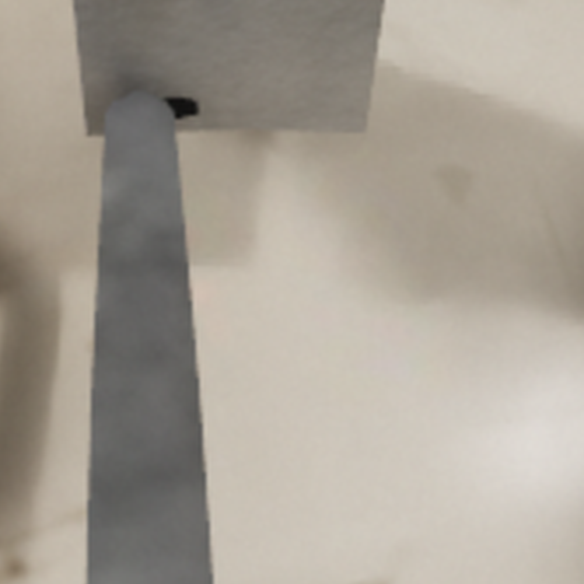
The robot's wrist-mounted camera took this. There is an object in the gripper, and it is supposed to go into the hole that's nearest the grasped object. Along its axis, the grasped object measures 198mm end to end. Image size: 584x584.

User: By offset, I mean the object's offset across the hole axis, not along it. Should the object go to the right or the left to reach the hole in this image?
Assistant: The right

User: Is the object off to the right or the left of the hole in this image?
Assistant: The left

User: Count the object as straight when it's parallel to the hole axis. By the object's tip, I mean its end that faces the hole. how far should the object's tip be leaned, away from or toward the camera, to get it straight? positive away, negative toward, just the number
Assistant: +2.4°

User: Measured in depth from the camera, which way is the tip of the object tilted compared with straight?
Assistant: Toward the camera

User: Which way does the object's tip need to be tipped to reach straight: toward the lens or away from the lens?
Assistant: Away from the lens, by 2.4°.

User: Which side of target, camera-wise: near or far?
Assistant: Near.

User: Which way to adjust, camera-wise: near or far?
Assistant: Far.

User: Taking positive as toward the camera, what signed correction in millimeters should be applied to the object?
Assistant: -3 mm
